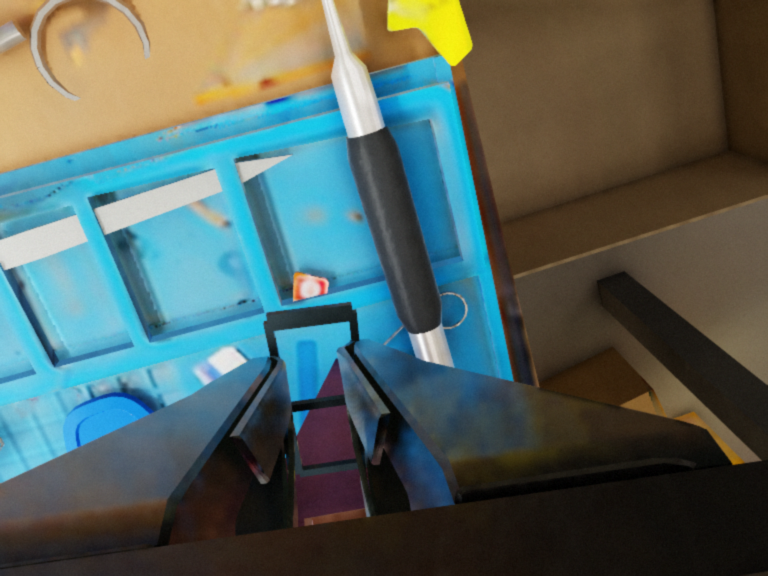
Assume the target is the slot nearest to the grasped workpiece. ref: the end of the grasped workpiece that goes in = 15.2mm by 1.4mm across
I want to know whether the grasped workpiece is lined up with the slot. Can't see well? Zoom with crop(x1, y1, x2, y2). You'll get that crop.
crop(170, 266, 480, 576)
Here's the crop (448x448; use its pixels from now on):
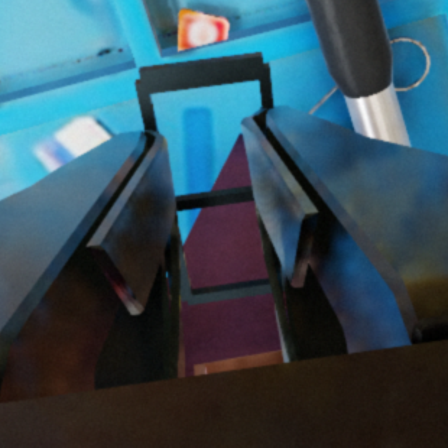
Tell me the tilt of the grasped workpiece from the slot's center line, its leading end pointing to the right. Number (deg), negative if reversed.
-1
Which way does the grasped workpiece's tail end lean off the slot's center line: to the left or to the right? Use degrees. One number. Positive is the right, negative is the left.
1
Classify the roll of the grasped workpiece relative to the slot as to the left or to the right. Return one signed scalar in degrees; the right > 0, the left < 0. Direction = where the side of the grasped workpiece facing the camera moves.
-1
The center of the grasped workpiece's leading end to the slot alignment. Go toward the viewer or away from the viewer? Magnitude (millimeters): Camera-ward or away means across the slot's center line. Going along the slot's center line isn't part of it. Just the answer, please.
4 mm toward
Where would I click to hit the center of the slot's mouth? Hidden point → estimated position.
[268, 359]
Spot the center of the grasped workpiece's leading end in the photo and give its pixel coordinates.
[237, 295]
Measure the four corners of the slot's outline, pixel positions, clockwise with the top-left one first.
[205, 364], [329, 342], [332, 355], [205, 377]
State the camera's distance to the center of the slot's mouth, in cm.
14.0 cm
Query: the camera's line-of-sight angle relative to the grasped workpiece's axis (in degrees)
55
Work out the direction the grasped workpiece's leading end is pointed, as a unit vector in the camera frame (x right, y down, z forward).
[0.10, 0.93, 0.37]
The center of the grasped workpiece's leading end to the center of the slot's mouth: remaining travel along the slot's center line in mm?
8 mm
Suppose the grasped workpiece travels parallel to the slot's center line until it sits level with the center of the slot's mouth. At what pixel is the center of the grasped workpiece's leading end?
[245, 345]
